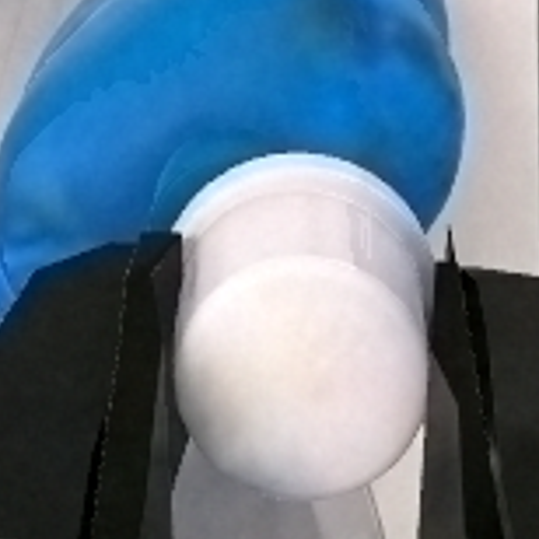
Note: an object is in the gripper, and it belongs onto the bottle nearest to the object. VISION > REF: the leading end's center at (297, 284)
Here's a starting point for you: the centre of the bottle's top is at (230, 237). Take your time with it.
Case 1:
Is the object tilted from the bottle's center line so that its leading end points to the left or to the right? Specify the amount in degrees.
1° right
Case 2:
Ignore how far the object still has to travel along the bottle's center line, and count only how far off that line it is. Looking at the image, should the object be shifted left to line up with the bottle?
Yes
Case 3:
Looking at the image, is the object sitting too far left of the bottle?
No
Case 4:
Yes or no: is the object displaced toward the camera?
No
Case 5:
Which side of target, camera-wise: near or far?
Far.
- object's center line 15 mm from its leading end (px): (300, 343)
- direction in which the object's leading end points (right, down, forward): [0.04, -0.13, 0.99]
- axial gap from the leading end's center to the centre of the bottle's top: 0.9 mm
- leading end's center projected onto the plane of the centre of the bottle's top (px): (297, 281)
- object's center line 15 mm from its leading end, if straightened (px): (304, 343)
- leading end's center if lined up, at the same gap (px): (230, 239)
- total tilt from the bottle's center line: 1°
